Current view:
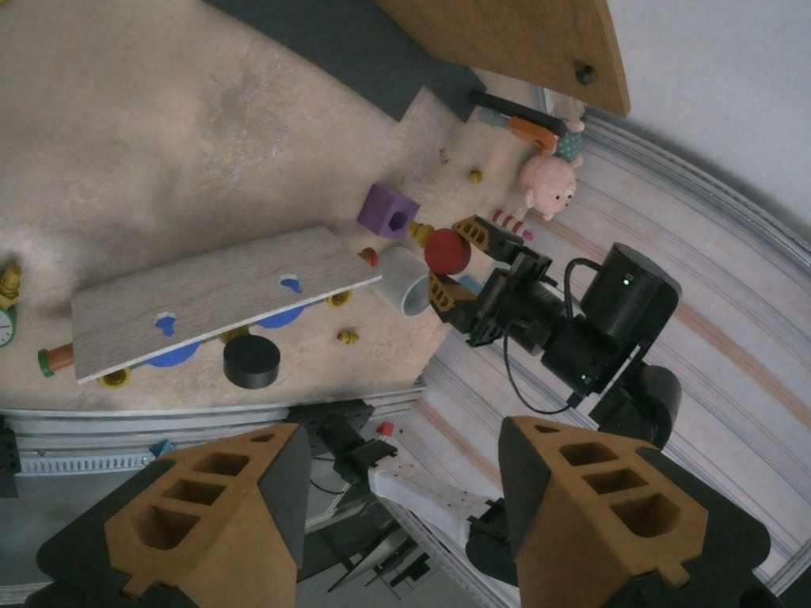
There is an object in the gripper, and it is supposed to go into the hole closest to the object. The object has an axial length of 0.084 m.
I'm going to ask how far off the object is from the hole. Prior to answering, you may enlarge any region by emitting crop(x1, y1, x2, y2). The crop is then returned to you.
crop(340, 170, 480, 310)
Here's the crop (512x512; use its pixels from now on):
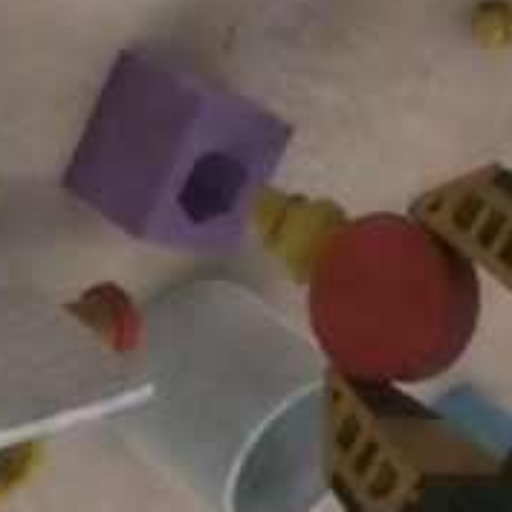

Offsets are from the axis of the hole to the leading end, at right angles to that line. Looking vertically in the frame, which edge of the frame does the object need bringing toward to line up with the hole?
The bottom edge

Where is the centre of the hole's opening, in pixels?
(213, 185)

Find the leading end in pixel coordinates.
(258, 203)

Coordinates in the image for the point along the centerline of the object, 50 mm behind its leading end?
(370, 281)

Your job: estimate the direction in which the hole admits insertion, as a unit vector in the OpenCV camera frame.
[-0.64, -0.56, 0.52]

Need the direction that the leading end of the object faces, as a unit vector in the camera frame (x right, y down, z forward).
[-0.64, -0.57, 0.51]

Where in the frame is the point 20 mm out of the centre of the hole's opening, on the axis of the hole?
(254, 212)

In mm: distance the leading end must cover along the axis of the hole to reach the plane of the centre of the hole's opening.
20 mm

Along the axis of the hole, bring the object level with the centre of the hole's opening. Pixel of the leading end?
(217, 175)

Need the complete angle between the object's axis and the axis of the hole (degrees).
1°
